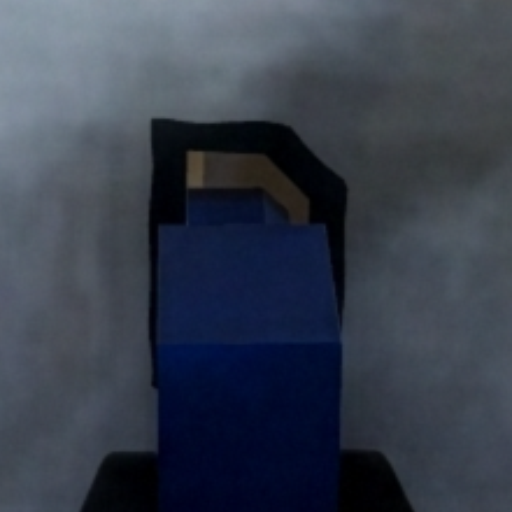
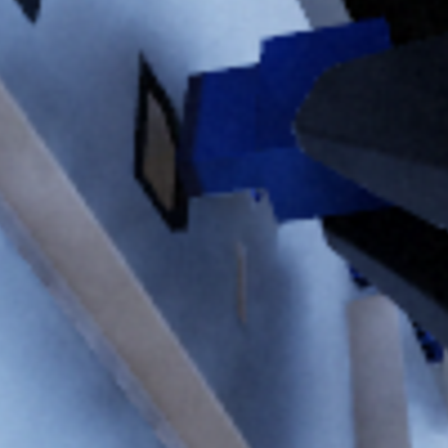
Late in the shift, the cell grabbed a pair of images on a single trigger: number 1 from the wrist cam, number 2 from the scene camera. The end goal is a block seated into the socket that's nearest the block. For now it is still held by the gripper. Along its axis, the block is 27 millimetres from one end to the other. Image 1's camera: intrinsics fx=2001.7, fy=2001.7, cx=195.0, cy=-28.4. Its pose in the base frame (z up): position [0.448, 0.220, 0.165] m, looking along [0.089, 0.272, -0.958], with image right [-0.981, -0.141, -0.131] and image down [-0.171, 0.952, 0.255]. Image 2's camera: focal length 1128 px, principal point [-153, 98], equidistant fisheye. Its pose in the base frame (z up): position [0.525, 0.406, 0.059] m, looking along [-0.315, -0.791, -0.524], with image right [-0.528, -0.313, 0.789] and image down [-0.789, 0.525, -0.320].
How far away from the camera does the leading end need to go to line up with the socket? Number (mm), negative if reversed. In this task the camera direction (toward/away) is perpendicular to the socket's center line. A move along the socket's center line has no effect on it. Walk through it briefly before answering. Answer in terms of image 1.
Image 1: leading end at [237, 282], socket at [245, 261]
Image 2: leading end at [190, 140], socket at [163, 150]
Let g be the gap along the axis, d the offset away from image 1's camera, and s the offset to the right in image 1
s ≈ -0.2 mm
In image 1 it looks 1.8 mm out along the axis: 0.4 g + 0.91 d = 1.8
In image 2 it looks 3.7 mm out along the axis: 0.95 g - 0.27 d + 0.13 s = 3.7
Solving: g = 4.0 mm, d = 0.2 mm
Final answer: -0.2

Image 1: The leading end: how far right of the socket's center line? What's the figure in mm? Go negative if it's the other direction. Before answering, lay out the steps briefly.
Leading end at [237, 282], socket at [245, 261]
Gap along the axis ≈ 3.9 mm
Pushed straight in, it lands at [242, 262]
Its miss has a component of 2.7 px left
Scale that way ≈ 12.39 px/mm
Offset = 2.7 / 12.39 = 0.2 mm
Final answer: -0.2

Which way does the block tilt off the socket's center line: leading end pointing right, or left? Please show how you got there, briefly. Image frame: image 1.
Leading end at [237, 282]
20 mm back along its center line: [244, 424]
If it were straight, that would be at [205, 398]
The difference has a component of 44.7 px right
At about 14.42 px/mm, that's 44.7 / 14.42 = 3.1 mm
Its tail end leans asin(3.1 / 20) = 9° that way, so its leading end points left
Final answer: left

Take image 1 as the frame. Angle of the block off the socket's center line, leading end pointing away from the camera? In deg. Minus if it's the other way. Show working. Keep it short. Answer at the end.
Leading end at [237, 282]
20 mm back along its center line: [244, 424]
If it were straight, that would be at [205, 398]
The difference has a component of 15.9 px farther from the camera
At about 12.97 px/mm, that's 15.9 / 12.97 = 1.2 mm
Its tail end leans asin(1.2 / 20) = 3° that way, so its leading end points closer to the camera
Final answer: -3
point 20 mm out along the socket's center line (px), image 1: [215, 371]
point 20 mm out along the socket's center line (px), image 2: [309, 100]
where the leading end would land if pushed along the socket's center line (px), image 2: [162, 150]
